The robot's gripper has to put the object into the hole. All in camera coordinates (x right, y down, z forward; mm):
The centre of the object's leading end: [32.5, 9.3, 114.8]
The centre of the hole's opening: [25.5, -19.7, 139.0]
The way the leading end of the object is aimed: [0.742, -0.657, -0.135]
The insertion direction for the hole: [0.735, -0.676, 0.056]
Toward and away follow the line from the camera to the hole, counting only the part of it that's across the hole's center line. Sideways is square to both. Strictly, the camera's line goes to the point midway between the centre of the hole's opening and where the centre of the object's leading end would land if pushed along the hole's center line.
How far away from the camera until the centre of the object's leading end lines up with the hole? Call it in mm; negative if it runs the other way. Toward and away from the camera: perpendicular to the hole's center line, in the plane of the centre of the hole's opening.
19.9
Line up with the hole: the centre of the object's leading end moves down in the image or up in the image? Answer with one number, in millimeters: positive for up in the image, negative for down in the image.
28.8
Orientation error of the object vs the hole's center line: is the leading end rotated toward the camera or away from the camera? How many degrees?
11 degrees toward
